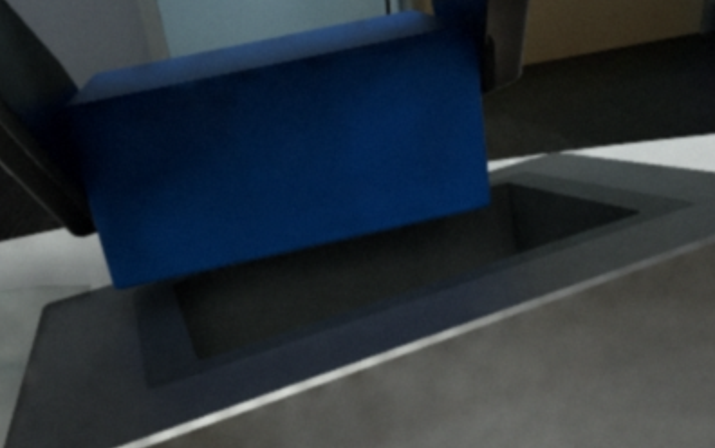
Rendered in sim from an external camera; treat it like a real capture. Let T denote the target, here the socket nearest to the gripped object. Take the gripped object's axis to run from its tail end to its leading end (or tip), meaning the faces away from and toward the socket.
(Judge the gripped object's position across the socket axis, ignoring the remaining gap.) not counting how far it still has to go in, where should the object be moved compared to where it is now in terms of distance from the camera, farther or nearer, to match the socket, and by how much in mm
nearer, 14.5 mm
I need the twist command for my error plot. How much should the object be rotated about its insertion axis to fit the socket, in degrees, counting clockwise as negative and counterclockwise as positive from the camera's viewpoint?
10°
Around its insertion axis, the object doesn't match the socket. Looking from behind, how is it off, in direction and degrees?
Clockwise by 10°
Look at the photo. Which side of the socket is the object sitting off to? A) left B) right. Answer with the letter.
A
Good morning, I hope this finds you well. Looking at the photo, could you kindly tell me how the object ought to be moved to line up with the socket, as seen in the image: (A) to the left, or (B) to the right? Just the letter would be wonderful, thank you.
B
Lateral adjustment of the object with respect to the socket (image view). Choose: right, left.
Right
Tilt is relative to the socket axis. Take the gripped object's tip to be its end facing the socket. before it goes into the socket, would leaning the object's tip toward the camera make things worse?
no
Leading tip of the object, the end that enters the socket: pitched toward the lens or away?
Away
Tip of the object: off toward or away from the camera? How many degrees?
Away, 9°
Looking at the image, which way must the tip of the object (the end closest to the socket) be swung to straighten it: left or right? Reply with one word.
right
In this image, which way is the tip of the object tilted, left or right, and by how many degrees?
Left, 3 degrees
